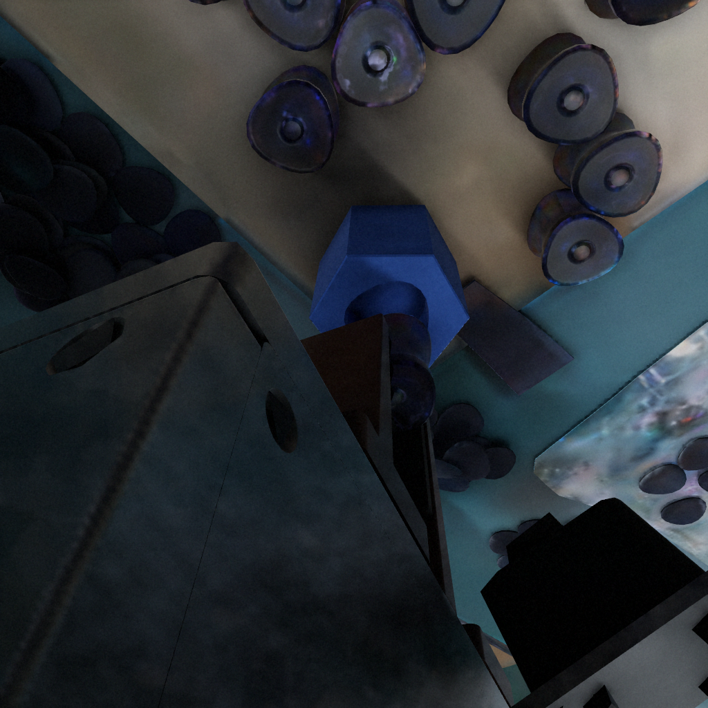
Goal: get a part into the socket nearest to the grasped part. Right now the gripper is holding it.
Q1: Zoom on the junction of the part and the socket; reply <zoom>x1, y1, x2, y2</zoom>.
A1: <zoom>310, 230, 500, 420</zoom>
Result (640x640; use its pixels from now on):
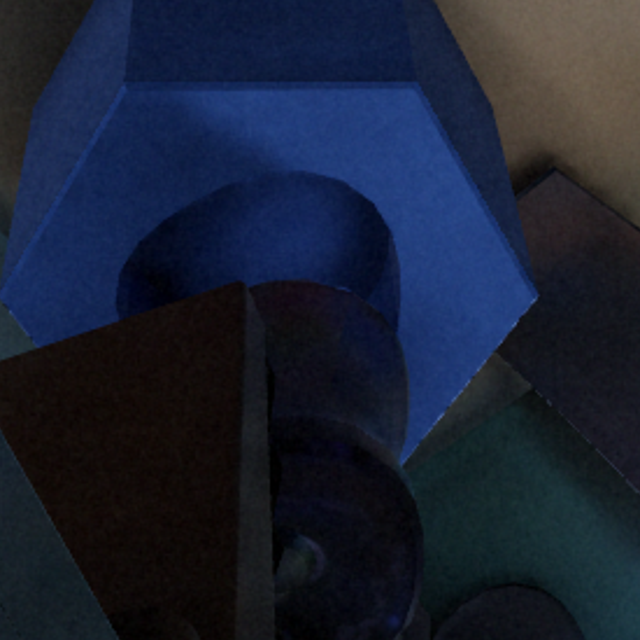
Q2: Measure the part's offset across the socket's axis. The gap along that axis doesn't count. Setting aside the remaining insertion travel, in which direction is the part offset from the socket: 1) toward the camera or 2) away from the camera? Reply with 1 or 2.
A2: 2
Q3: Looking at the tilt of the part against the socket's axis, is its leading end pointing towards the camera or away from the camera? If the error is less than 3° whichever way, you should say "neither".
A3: neither
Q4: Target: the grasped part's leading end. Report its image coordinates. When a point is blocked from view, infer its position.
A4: [271, 399]
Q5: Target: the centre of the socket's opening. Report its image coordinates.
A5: [266, 300]
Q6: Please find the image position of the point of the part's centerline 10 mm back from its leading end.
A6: [273, 477]
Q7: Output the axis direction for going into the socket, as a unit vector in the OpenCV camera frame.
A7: [0.04, -0.60, 0.80]
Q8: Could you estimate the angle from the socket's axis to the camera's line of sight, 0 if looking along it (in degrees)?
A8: 32.9
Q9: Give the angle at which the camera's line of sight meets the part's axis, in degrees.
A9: 36.4
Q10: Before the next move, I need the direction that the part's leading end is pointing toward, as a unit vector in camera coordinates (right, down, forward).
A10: [0.04, -0.60, 0.80]
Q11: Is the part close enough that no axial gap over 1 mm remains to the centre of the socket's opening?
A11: No
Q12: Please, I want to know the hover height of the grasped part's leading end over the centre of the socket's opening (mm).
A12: 12
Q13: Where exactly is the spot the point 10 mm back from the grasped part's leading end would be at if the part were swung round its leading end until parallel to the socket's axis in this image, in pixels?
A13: [273, 476]
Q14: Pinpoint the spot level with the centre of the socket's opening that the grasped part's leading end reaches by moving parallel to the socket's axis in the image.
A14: [269, 319]
